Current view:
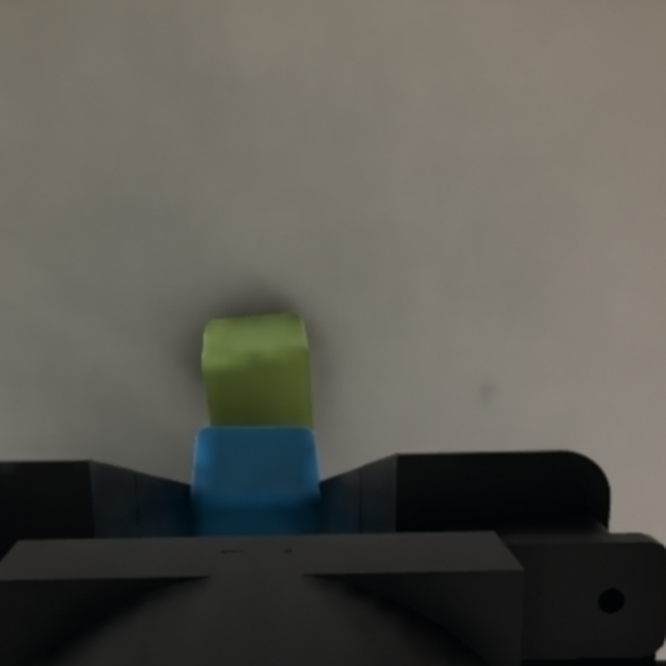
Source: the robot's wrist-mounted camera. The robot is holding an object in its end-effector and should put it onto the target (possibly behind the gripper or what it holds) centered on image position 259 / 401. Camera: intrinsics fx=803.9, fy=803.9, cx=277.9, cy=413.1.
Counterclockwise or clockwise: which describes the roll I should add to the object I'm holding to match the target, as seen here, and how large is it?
Counterclockwise, 6°.

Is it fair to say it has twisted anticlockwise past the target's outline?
No

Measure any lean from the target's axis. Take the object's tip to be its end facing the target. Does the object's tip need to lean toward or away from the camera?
It needs to lean away from the camera.

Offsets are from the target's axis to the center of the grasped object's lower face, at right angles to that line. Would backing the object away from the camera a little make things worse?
Yes

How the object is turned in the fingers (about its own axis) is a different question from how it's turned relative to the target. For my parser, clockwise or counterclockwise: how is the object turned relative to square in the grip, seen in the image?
clockwise

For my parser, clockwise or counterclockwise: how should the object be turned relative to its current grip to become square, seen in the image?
counterclockwise

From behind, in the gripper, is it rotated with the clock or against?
with

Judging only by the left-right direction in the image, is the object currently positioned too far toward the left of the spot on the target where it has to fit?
Yes

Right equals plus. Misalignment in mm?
-2 mm
